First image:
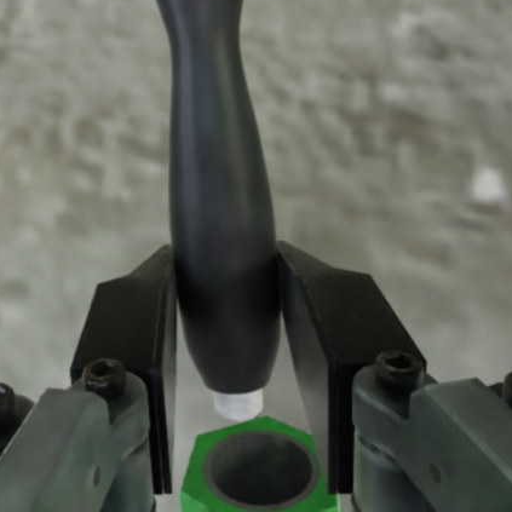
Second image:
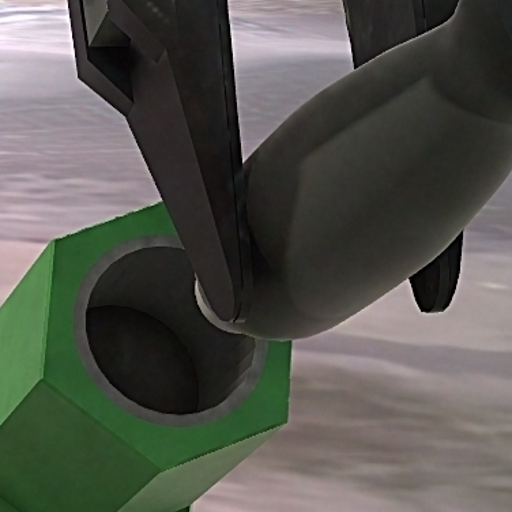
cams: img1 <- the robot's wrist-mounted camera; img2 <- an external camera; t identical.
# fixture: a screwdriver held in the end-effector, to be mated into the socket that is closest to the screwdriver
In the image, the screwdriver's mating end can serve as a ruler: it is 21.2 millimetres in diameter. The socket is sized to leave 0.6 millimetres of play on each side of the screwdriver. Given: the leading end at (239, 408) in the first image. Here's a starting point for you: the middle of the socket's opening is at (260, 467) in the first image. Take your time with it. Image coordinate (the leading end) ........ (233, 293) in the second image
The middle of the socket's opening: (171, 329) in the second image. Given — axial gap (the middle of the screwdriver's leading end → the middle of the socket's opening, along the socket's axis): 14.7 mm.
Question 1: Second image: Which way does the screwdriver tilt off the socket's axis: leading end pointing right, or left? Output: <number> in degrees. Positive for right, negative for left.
0
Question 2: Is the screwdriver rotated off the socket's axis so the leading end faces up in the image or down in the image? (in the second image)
up
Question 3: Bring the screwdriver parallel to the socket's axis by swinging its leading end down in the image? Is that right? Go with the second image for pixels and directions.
yes
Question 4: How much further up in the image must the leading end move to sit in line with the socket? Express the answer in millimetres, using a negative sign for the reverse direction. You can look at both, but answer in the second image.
0
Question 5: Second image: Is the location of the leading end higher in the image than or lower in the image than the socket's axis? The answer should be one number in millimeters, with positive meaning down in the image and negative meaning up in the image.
0
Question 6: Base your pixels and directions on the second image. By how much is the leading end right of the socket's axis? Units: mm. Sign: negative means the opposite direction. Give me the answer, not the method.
3
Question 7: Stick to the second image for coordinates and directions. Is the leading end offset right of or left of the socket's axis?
right
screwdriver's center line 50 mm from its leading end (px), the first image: (217, 185)
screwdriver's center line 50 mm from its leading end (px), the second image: (390, 163)
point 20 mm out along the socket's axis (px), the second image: (221, 276)
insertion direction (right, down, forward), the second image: [-0.25, 0.30, 0.92]
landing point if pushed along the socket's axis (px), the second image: (196, 332)
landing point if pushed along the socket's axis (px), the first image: (244, 466)
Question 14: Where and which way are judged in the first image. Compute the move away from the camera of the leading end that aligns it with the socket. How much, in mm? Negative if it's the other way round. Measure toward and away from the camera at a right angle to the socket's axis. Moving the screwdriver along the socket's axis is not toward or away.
0
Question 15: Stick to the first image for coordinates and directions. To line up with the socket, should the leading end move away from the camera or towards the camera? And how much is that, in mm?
0 mm
